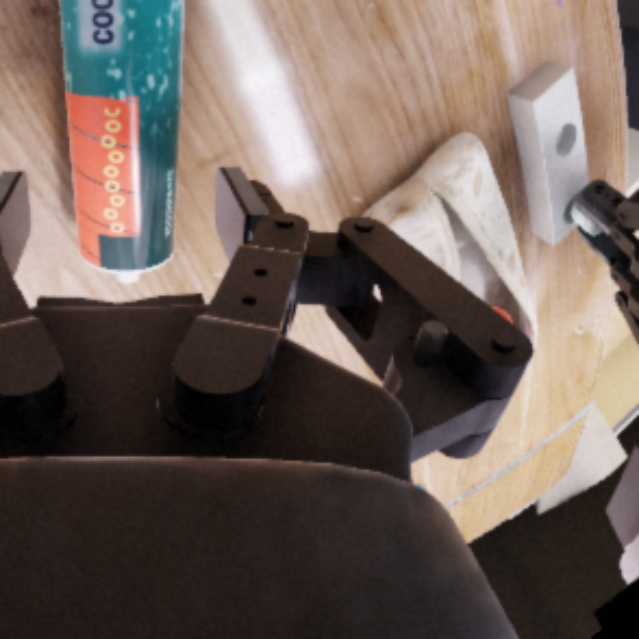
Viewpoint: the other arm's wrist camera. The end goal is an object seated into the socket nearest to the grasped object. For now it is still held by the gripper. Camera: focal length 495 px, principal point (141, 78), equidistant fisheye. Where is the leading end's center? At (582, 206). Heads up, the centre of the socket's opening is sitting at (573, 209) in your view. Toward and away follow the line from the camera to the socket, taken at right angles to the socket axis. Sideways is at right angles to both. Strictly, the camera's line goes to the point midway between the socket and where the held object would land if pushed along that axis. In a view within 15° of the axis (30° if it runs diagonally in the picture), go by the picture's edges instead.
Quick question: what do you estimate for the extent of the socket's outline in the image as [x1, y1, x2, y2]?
[563, 193, 583, 224]
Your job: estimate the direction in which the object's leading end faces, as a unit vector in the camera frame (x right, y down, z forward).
[0.17, -0.30, 0.94]
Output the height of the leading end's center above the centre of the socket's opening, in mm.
4.2
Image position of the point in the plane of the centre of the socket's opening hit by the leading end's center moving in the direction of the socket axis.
(578, 204)
